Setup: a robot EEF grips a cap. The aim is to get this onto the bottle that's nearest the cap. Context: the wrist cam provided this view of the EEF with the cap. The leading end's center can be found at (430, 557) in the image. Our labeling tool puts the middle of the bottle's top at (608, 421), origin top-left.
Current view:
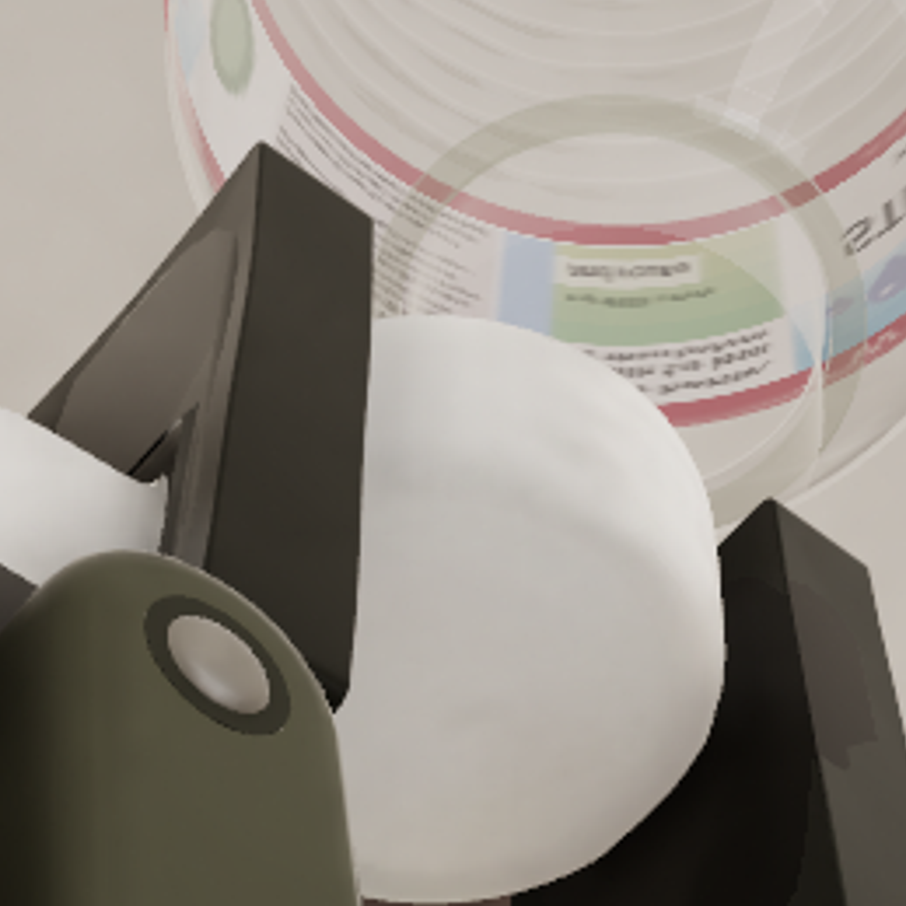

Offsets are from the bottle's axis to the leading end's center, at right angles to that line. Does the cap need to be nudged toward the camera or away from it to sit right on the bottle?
Toward it
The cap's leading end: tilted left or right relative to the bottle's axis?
Left
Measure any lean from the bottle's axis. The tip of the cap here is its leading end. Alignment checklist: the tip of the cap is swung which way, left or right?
left
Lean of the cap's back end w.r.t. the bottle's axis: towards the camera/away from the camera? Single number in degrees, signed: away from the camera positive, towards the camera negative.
2
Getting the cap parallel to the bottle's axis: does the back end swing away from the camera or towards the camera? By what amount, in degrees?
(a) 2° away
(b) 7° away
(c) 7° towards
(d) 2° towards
d
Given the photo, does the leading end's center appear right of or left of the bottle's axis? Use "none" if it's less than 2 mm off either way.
Left
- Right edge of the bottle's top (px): (823, 446)
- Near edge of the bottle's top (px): (635, 226)
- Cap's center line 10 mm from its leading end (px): (429, 677)
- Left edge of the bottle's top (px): (394, 396)
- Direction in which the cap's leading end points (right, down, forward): [0.01, -0.56, 0.83]
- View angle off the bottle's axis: 29°
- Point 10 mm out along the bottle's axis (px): (601, 519)
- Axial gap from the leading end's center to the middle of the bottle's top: 10.0 mm
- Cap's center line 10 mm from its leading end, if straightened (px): (411, 669)
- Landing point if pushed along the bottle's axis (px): (446, 459)
